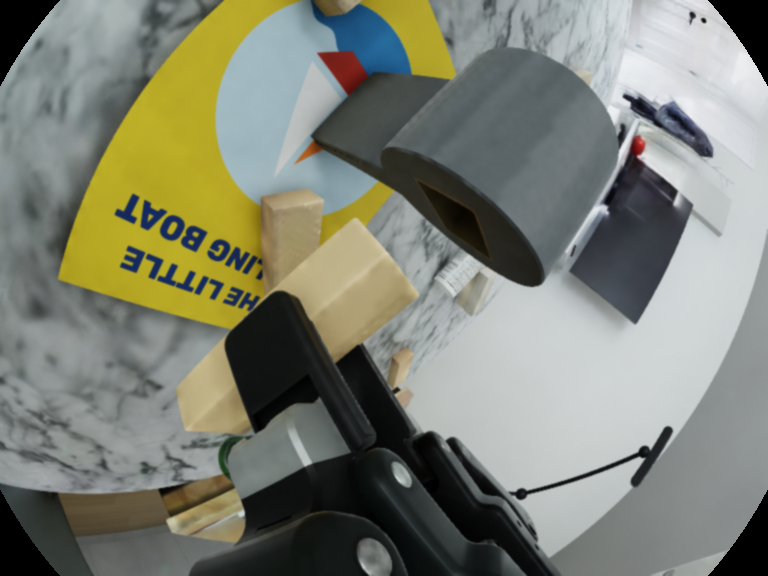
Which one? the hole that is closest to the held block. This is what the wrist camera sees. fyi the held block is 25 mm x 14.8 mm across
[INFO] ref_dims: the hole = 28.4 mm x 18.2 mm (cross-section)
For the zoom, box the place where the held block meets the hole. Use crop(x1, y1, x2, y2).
crop(30, 106, 500, 576)
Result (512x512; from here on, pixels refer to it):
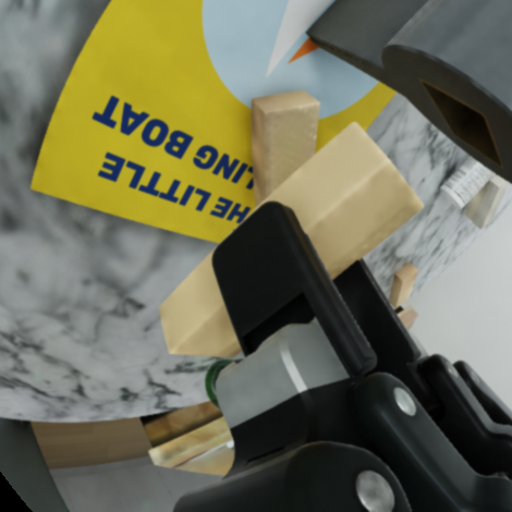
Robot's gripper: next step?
Swing the held block's rear end 11 degrees right, pivoting on its leading end. Shift the held block 0.008 m right and 0.006 m farther from the camera. Then push it straight in.
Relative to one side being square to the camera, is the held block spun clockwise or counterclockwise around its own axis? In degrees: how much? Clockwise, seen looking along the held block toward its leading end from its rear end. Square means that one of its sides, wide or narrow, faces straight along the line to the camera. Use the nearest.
35 degrees counterclockwise
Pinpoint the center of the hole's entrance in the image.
[465, 127]
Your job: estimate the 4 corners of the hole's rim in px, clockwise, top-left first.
[421, 80], [483, 115], [501, 166], [454, 134]
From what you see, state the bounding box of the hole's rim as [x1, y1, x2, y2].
[421, 80, 501, 166]
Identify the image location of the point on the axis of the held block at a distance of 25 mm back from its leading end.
[312, 233]
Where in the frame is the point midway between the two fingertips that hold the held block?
[284, 248]
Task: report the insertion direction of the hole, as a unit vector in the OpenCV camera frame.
[0.64, -0.77, -0.08]
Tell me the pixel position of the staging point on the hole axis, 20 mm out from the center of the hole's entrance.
[415, 187]
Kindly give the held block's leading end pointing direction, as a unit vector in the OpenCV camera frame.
[0.77, -0.64, -0.06]
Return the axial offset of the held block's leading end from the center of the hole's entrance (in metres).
0.020
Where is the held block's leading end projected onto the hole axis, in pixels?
[416, 186]
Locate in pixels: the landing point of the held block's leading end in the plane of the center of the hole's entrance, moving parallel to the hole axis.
[445, 102]
